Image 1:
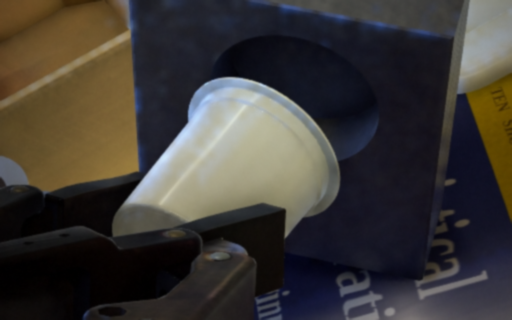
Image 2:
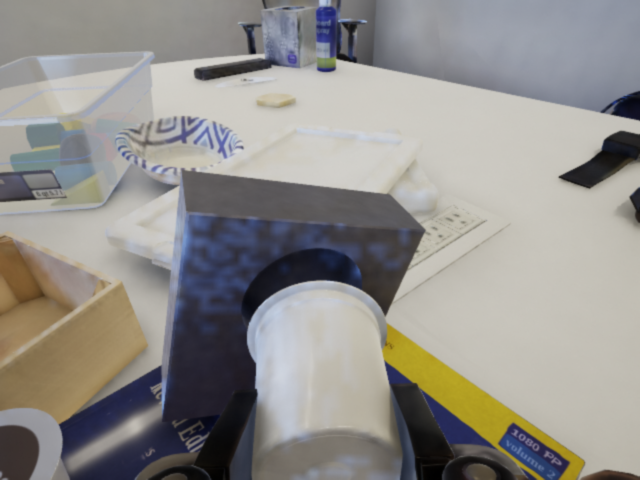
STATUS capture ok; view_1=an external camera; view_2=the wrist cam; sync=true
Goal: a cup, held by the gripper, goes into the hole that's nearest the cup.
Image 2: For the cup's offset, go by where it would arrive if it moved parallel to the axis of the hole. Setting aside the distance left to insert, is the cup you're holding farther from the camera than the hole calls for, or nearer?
Nearer
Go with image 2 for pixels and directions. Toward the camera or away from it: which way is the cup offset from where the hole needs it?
Toward
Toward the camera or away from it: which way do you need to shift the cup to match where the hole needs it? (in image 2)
Away
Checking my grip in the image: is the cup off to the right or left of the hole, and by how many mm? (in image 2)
Left, 0.9 mm
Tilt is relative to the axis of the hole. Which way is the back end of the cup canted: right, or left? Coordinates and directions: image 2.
It's canted left.
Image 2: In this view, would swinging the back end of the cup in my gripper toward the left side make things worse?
Yes
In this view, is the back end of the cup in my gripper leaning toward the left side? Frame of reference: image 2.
Yes
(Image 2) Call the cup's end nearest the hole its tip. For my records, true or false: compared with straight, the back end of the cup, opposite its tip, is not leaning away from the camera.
True
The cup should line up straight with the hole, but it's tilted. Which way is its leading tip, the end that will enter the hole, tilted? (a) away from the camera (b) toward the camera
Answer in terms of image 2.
a
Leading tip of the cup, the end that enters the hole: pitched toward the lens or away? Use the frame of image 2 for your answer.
Away
